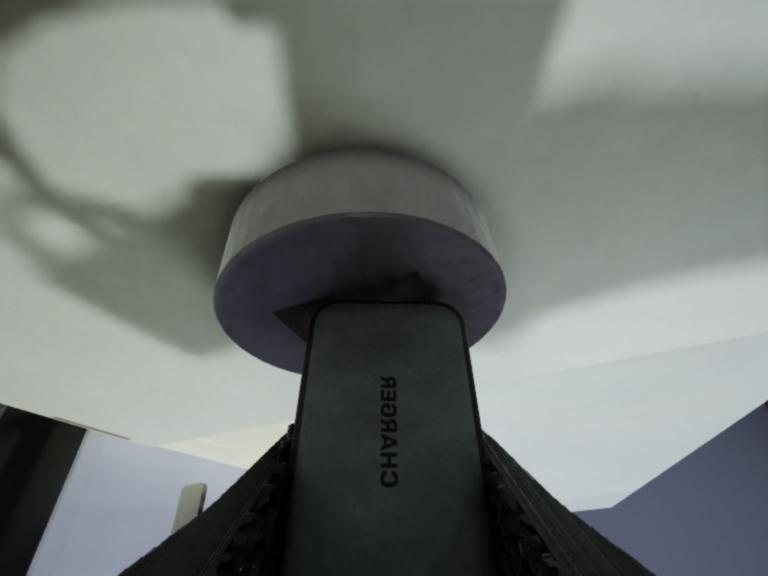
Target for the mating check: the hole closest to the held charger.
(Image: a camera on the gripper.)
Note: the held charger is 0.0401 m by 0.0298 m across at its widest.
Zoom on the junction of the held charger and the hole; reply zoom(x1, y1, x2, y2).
zoom(130, 116, 590, 576)
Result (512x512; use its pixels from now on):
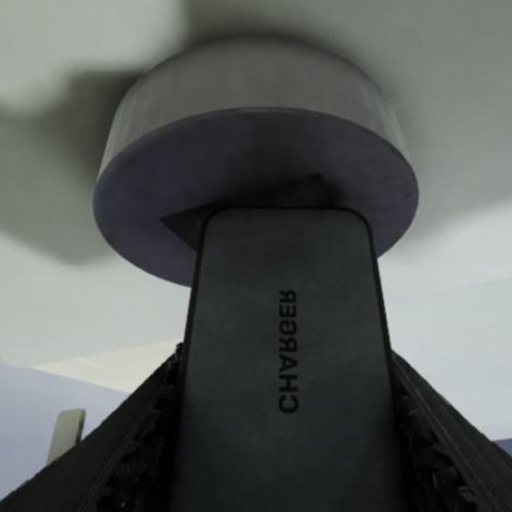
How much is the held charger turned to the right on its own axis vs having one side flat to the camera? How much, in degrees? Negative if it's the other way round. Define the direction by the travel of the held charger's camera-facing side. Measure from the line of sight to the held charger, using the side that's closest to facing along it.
2
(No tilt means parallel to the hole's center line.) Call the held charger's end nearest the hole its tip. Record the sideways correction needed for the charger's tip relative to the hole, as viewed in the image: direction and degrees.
Left, 4°
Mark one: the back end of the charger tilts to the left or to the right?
left
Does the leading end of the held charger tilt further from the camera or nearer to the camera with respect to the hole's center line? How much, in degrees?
0°
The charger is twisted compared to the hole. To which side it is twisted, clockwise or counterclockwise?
Clockwise
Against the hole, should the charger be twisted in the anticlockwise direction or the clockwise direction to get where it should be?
anticlockwise
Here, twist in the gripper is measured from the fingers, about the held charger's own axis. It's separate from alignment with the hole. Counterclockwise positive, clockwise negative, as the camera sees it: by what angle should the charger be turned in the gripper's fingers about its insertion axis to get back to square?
2°
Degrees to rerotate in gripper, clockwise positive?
-2°
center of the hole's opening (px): (260, 229)
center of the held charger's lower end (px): (284, 235)
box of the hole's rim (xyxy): [156, 171, 351, 271]
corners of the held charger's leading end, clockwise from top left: (216, 202), (356, 204), (339, 262), (226, 260)
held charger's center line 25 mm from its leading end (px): (285, 328)
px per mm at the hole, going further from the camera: 2.0
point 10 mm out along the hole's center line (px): (262, 262)
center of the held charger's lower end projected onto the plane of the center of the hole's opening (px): (284, 227)
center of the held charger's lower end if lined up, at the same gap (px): (261, 237)
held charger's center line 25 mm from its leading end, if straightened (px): (292, 328)
